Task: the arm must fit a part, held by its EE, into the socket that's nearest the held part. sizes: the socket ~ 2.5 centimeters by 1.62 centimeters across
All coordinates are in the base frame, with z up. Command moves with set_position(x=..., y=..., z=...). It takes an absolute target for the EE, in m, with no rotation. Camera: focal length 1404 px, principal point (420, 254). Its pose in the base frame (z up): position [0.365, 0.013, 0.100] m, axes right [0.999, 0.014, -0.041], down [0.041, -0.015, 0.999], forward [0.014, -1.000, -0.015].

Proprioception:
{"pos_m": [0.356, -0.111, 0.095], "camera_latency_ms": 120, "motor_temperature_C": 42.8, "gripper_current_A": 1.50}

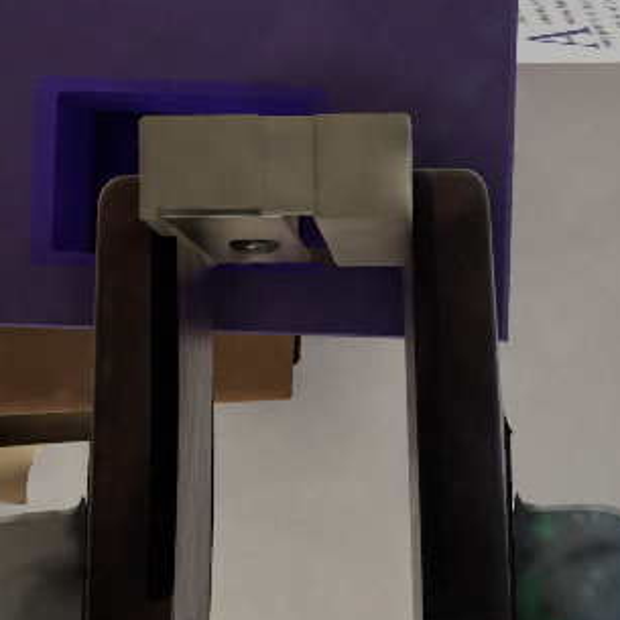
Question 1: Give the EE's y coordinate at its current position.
-0.111 m
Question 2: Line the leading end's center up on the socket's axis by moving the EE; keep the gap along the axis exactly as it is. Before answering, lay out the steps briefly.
Now at [0.356, -0.111, 0.095]
Move by [-0.013, 0.000, -0.003]
x: 0.356 - 0.013 = 0.343
y: -0.111 + 0.000 = -0.111
z: 0.095 - 0.003 = 0.092
So: set_position(x=0.343, y=-0.111, z=0.092)
